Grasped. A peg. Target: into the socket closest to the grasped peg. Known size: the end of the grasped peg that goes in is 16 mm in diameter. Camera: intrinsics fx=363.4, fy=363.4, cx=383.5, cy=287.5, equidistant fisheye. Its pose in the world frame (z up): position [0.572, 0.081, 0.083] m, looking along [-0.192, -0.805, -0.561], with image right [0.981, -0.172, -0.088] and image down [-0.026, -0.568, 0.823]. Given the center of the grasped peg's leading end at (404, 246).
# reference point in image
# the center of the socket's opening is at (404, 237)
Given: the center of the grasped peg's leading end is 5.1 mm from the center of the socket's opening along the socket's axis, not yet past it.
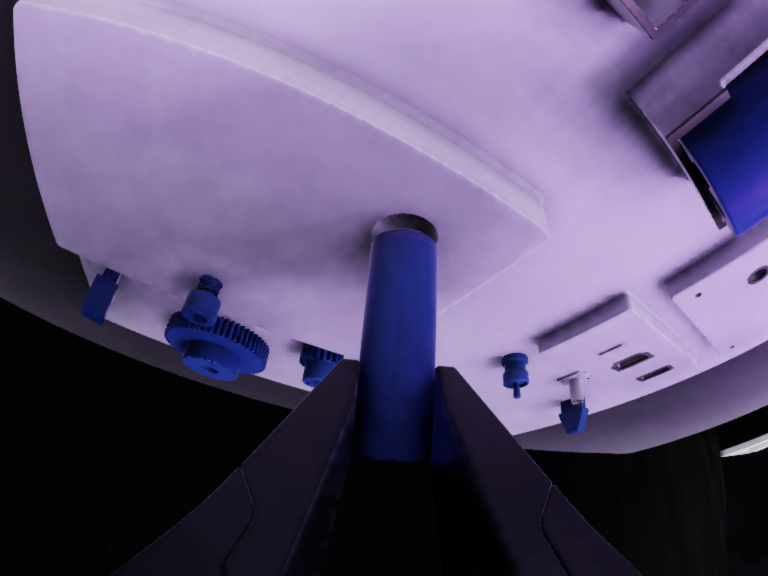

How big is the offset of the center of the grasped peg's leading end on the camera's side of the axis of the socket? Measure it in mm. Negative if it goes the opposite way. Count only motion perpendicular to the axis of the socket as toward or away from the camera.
2

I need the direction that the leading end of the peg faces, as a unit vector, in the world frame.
[0.01, 0.14, -0.99]

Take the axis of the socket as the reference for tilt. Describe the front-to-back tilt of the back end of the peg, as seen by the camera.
Leaning away from the camera

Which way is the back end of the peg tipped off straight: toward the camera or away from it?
The back end is tipped away from the camera.

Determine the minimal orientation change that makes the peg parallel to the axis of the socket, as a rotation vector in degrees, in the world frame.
[-8, 1, 0]
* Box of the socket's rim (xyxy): [372, 214, 437, 257]
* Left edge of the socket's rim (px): (372, 235)
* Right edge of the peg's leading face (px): (436, 248)
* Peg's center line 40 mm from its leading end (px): (393, 414)
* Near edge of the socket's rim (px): (406, 213)
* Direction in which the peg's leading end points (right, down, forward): [0.08, -0.89, 0.44]
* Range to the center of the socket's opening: 9.4 cm
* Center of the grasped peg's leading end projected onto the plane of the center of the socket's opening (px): (405, 231)
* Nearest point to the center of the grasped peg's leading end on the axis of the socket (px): (403, 252)
